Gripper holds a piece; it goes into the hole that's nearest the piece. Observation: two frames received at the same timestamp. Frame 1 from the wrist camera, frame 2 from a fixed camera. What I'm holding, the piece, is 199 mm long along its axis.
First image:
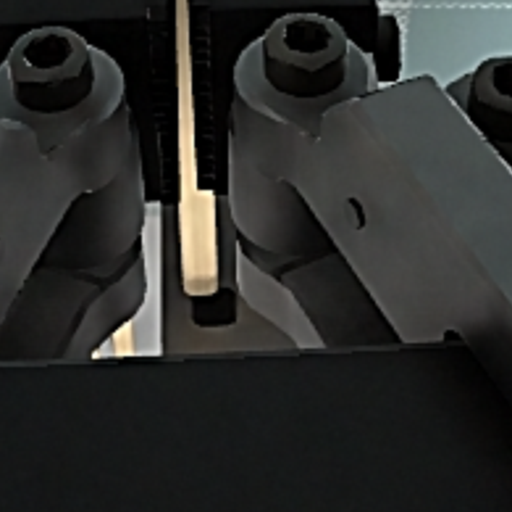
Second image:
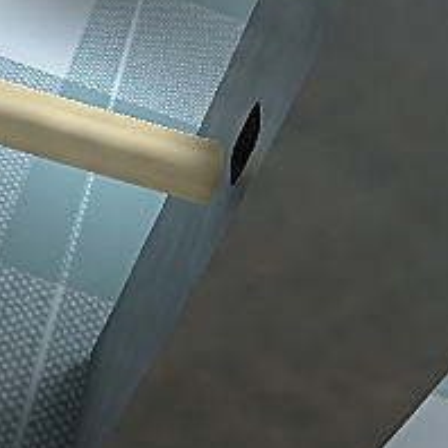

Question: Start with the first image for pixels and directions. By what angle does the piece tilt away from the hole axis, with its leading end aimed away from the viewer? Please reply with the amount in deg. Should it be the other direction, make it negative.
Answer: -3
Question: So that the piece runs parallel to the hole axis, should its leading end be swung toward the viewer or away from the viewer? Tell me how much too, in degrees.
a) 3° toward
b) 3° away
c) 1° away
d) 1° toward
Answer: b
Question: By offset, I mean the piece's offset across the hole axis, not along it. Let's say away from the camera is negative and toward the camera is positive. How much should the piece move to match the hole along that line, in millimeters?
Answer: +3.3 mm
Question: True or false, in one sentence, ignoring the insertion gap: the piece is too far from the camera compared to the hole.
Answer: True, it is too far from the camera.
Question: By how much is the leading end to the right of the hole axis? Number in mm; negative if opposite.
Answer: -2.2
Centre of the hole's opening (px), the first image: [214, 306]
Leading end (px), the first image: [200, 283]
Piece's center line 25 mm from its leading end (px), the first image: [195, 178]
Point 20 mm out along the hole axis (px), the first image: [214, 231]
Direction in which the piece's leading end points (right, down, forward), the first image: [0.02, 0.66, 0.75]
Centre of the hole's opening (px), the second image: [244, 143]
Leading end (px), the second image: [216, 174]
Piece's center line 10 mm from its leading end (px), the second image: [123, 148]
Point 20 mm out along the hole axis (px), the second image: [63, 79]
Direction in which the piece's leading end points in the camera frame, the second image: [0.96, 0.28, 0.01]
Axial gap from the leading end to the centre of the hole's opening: 1.8 mm
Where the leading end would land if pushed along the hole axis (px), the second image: [232, 180]
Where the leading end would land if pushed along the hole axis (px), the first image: [200, 290]
